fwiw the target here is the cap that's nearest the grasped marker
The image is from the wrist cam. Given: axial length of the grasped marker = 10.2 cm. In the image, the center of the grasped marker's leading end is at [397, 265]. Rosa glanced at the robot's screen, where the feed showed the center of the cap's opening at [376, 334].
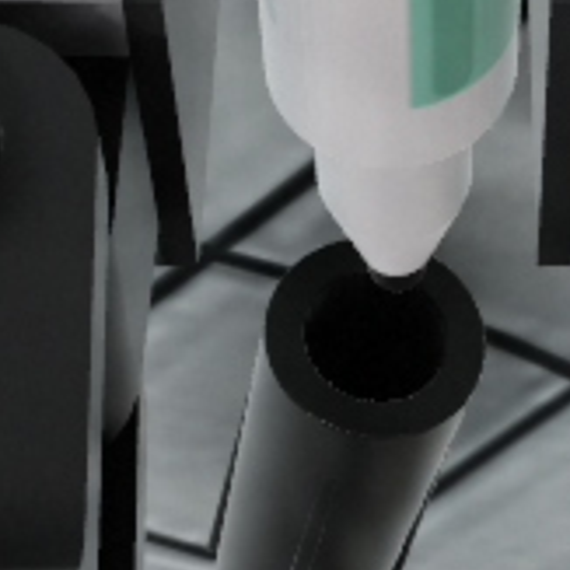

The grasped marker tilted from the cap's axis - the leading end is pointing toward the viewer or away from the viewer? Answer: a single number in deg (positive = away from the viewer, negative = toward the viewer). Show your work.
Leading end at [397, 265]
30 mm back along its center line: [390, 37]
If it were straight, that would be at [474, 28]
The difference has a component of 30.5 px toward the viewer
At about 13.75 px/mm, that's 30.5 / 13.75 = 2.2 mm
Its tail end leans asin(2.2 / 30) = 4° that way, so its leading end points away from the viewer
Answer: 4
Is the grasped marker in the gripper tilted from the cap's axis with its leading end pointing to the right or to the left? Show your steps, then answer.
Leading end at [397, 265]
30 mm back along its center line: [390, 37]
If it were straight, that would be at [474, 28]
The difference has a component of 76.7 px to the left
At about 16.58 px/mm, that's 76.7 / 16.58 = 4.6 mm
Its tail end leans asin(4.6 / 30) = 9° that way, so its leading end points to the right
Answer: right
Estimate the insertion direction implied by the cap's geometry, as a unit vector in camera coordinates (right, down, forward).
[-0.19, 0.58, 0.79]
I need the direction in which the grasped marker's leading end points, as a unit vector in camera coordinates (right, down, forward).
[-0.02, 0.56, 0.82]
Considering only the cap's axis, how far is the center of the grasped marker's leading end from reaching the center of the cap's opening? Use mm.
9.9 mm
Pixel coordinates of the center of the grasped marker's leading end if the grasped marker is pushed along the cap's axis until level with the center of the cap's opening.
[375, 333]
